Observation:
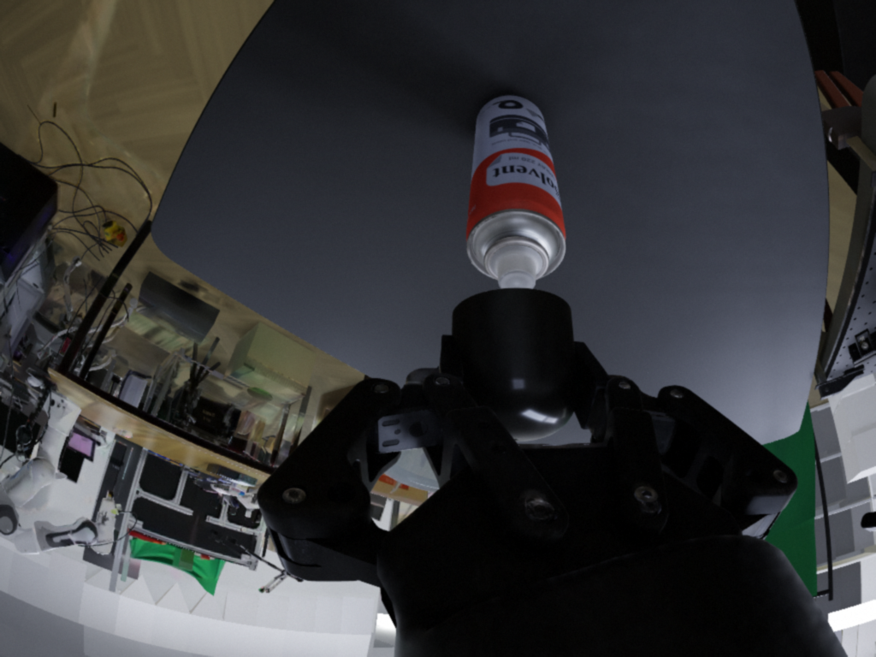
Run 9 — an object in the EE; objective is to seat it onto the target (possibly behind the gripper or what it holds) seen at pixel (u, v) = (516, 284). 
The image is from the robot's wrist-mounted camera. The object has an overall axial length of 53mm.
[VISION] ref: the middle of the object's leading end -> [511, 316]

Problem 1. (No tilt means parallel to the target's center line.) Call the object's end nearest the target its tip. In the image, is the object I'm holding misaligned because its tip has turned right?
No
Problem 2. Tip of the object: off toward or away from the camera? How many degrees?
Toward, 11°
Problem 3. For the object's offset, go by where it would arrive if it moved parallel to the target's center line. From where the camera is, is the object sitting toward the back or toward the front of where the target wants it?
front
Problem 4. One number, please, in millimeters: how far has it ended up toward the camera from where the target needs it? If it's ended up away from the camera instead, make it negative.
+1.5 mm
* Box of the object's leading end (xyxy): [452, 287, 571, 339]
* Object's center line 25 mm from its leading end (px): [513, 371]
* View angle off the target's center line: 49°
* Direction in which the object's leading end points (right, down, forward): [0.04, -0.92, 0.40]
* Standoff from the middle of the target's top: 20.0 mm
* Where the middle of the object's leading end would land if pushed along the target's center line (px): [511, 282]
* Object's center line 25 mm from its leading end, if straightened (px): [511, 367]
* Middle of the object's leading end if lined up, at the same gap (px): [517, 318]
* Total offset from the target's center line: 2.8 mm
